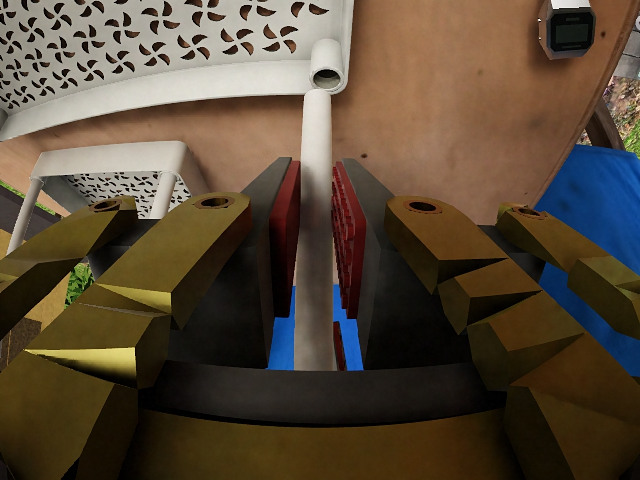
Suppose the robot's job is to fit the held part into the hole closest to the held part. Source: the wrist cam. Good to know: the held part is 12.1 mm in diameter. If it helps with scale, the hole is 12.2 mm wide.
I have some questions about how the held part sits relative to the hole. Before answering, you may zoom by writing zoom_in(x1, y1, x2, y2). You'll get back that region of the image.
zoom_in(250, 30, 370, 150)
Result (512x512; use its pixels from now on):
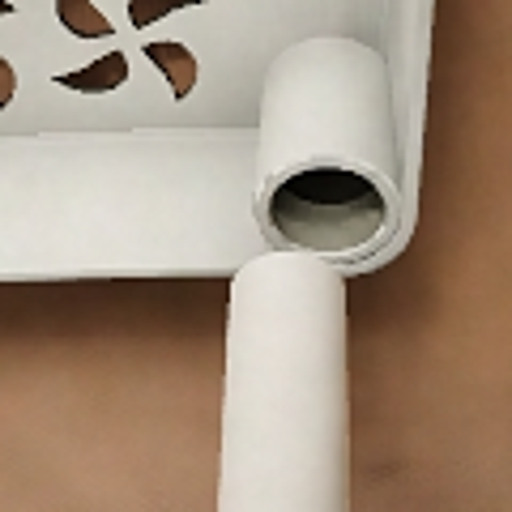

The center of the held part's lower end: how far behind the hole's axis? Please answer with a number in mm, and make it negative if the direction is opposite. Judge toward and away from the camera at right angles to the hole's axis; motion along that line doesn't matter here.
4.0

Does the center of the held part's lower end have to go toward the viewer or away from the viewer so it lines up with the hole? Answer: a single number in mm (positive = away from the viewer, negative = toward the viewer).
-4.0

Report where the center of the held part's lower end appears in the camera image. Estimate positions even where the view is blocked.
(288, 291)

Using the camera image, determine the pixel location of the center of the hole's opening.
(327, 213)

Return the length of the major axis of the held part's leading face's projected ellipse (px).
115 px

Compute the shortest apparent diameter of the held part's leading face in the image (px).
81 px

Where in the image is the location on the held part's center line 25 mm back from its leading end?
(284, 467)

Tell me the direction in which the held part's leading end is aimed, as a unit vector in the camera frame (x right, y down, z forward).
[0.01, -0.93, 0.36]

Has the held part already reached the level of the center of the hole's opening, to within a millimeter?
no

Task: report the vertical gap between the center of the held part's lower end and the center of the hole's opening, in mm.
8.8 mm

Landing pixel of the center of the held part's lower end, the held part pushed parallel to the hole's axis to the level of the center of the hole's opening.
(290, 239)

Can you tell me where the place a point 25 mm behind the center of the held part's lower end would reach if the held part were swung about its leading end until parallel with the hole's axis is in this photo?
(280, 468)
